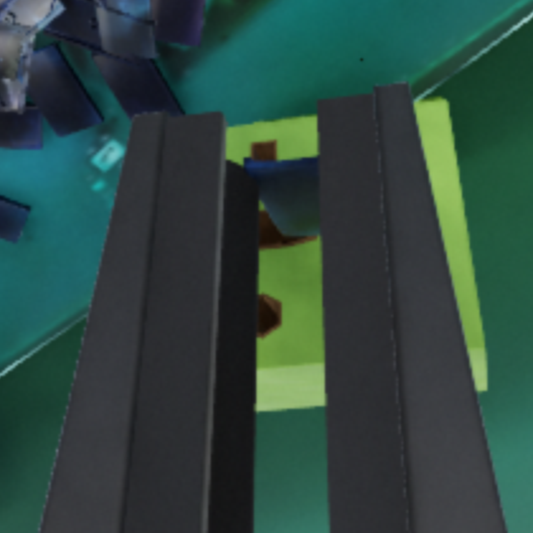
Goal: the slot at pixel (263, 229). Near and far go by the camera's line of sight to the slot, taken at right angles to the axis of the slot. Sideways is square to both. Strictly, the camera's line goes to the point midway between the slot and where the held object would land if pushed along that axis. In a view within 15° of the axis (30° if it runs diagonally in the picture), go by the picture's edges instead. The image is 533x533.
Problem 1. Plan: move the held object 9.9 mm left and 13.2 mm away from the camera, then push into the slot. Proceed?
Yes. It's already straight, so go ahead.

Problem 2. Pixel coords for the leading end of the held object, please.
(324, 228)

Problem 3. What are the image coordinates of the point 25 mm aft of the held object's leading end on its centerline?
(297, 167)

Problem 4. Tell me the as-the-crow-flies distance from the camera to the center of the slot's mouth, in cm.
16.2 cm

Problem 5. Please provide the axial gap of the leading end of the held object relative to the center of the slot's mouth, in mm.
14.9 mm

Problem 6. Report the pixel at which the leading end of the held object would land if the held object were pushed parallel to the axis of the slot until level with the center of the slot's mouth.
(338, 257)

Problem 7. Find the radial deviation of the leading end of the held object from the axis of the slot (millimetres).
16.5 mm
